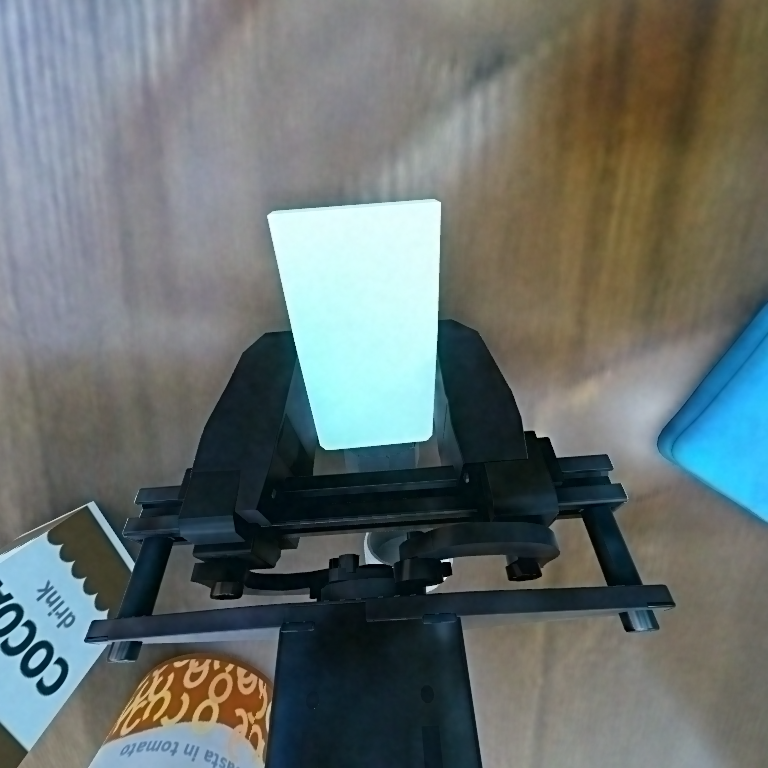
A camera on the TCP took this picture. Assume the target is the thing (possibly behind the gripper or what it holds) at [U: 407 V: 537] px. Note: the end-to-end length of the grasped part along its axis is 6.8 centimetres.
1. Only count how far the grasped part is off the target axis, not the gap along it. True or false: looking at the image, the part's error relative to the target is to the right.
False
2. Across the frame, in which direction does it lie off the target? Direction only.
left
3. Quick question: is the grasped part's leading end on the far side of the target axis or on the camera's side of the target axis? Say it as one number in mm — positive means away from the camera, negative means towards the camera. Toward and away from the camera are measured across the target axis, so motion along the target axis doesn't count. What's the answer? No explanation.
+3
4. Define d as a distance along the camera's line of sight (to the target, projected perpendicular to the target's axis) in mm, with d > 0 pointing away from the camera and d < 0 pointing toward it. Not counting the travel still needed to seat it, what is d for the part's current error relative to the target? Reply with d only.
3
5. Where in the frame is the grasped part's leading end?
(383, 461)
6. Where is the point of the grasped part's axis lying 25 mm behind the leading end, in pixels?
(376, 381)
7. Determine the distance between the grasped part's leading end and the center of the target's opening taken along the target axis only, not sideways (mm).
25
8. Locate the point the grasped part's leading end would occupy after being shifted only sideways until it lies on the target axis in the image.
(403, 465)
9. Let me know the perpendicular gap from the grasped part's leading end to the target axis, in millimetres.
7
